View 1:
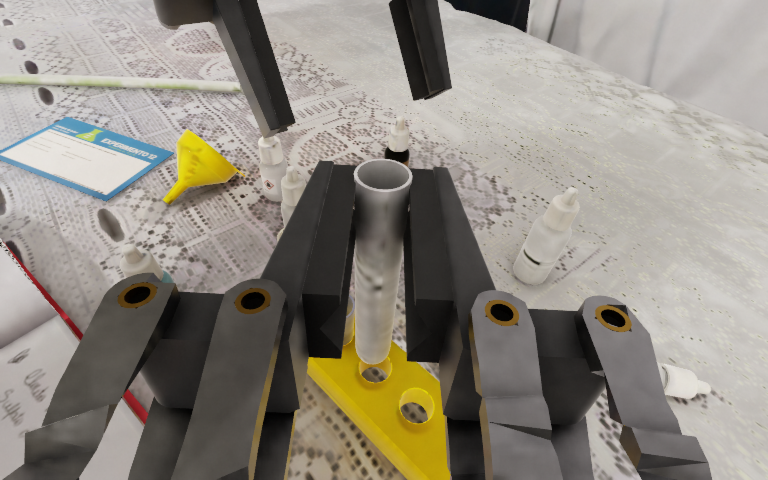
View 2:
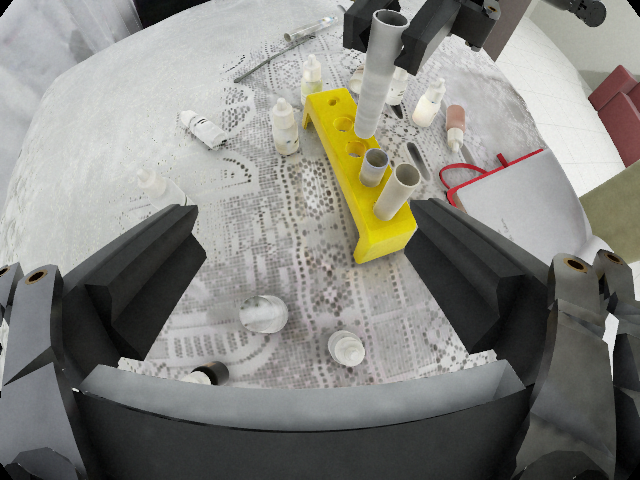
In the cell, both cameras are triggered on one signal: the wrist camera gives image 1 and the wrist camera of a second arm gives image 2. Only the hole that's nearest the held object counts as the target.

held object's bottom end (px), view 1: (372, 352)
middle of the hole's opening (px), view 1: (375, 366)
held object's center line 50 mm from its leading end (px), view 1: (376, 282)
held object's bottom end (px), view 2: (363, 132)
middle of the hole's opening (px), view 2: (355, 148)
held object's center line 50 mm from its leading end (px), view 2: (375, 85)
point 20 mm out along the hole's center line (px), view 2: (359, 133)
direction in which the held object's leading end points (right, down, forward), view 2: [0.00, 0.21, 0.98]
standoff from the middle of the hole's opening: 19.7 mm
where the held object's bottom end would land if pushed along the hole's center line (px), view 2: (359, 148)
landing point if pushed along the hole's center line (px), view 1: (370, 371)

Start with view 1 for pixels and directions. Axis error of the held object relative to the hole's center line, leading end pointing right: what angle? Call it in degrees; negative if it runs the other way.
1

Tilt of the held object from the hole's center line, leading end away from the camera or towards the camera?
towards

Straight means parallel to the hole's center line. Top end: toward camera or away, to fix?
toward

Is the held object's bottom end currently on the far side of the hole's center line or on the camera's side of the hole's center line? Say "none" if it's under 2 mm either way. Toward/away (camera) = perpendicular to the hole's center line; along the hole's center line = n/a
camera's side

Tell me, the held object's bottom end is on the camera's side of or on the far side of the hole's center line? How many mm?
camera's side, 2.6 mm

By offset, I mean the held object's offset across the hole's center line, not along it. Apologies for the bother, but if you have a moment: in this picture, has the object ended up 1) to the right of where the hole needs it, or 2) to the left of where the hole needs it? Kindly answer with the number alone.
2

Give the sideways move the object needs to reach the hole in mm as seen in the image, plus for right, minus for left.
+2.0 mm

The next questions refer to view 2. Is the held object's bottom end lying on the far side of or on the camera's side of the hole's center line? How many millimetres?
far side, 1.9 mm

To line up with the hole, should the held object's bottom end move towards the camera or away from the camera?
towards
